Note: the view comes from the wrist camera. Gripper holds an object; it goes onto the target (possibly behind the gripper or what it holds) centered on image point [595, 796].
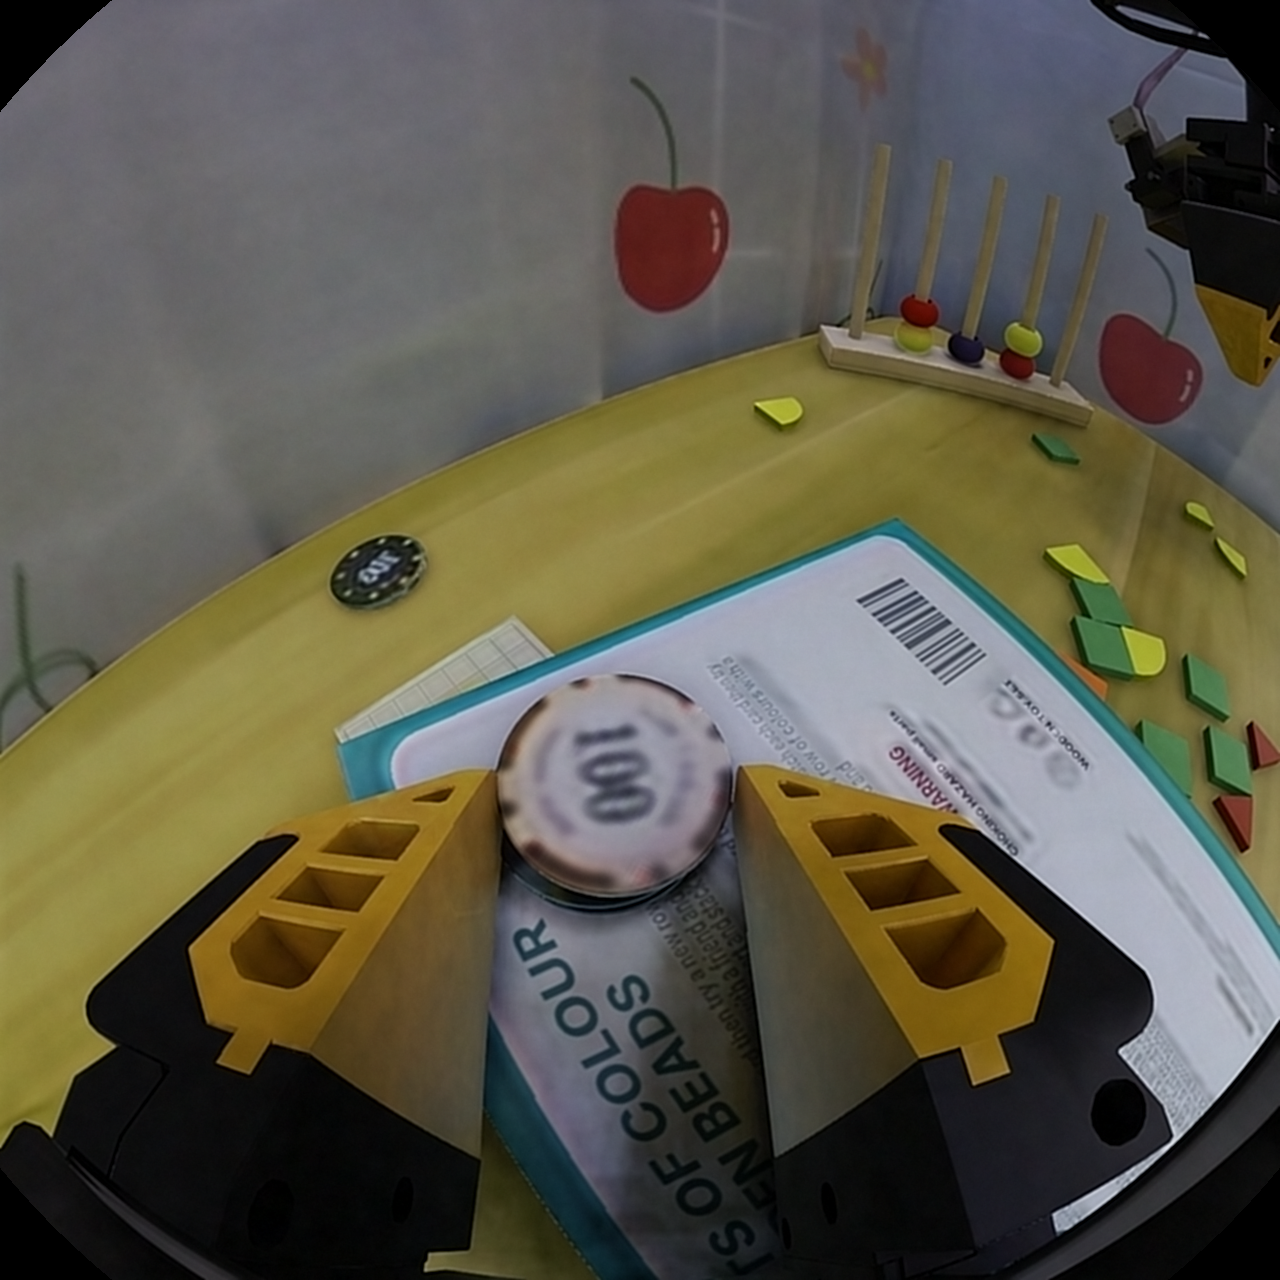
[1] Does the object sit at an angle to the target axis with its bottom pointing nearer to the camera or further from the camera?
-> further

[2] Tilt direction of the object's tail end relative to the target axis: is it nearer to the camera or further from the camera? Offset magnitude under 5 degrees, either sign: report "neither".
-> nearer
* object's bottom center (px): (613, 782)
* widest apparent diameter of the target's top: 223 px
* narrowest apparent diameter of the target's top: 198 px
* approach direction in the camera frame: [0.01, 0.66, 0.75]
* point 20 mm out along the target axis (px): (586, 739)
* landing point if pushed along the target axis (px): (615, 794)
